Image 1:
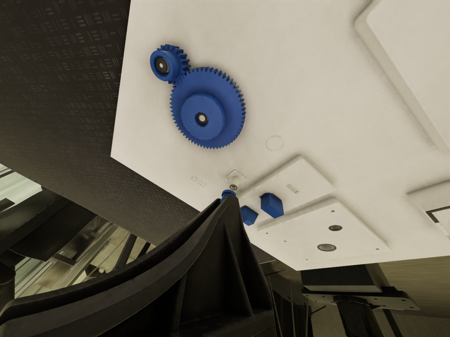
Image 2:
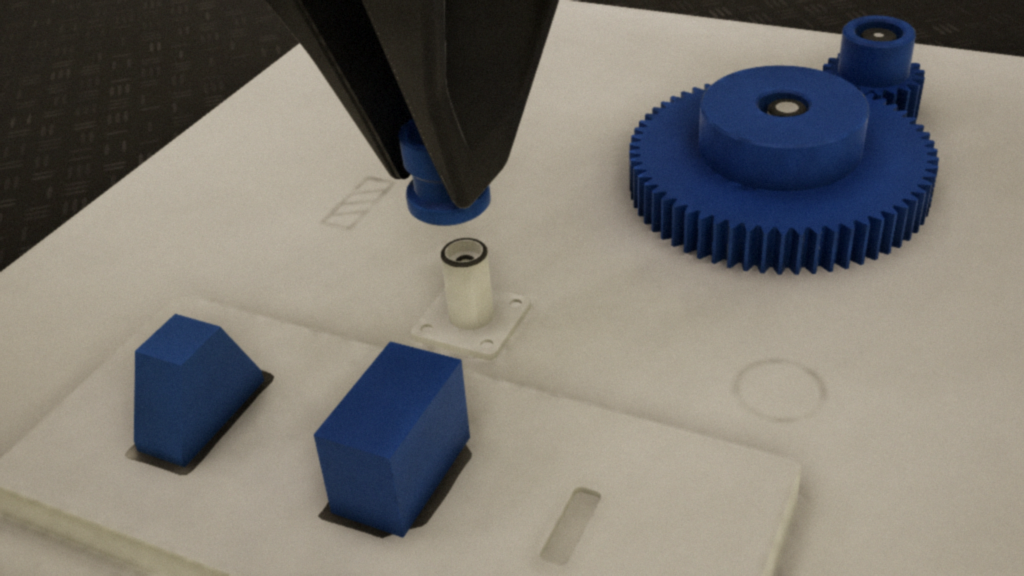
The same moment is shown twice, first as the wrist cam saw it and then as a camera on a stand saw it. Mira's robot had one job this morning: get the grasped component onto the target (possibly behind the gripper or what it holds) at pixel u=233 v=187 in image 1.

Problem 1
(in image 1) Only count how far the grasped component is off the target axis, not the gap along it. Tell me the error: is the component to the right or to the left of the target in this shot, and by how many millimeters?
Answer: To the left, 2.6 millimeters

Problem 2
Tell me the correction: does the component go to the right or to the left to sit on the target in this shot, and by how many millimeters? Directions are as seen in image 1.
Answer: To the right, 2.6 millimeters

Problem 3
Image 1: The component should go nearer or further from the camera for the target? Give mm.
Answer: Nearer, 1.7 mm.

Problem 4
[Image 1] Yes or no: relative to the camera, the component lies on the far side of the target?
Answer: Yes
